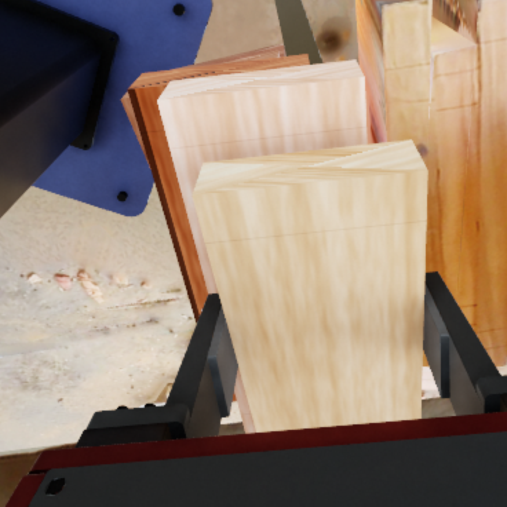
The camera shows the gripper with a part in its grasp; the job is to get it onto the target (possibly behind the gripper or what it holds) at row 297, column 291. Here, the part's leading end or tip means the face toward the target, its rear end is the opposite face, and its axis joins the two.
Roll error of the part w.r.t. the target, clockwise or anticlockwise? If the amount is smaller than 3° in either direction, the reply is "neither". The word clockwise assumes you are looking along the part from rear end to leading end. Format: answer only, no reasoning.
neither
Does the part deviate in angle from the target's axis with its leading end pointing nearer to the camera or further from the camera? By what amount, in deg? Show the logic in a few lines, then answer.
Leading end at (329, 342)
20 mm back along its center line: (332, 380)
If it were straight, that would be at (333, 380)
The difference has a component of 0.6 px further from the camera
At about 1.57 px/mm, that's 0.6 / 1.57 = 0.4 mm
Its rear end leans asin(0.4 / 20) = 1° that way, so its leading end points nearer to the camera
Answer: 1° nearer
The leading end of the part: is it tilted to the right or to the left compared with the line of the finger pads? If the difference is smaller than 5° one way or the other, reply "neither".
neither
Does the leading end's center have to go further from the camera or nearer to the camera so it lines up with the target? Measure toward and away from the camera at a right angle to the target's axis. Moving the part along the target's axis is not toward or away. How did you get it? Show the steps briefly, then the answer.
Leading end at (329, 342), target at (291, 297)
Gap along the axis ≈ 9.2 mm
Pushed straight on, it lands at (327, 327)
Its miss has a component of 31.8 px further from the camera
Scale that way ≈ 1.58 px/mm
Offset = 31.8 / 1.58 = 20.1 mm
Answer: Nearer
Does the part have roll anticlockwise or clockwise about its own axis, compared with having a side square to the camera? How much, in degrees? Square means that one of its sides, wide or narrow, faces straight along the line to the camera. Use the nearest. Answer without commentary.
1° anticlockwise
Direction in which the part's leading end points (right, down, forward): [-0.01, -0.50, 0.87]
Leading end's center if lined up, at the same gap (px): (292, 312)
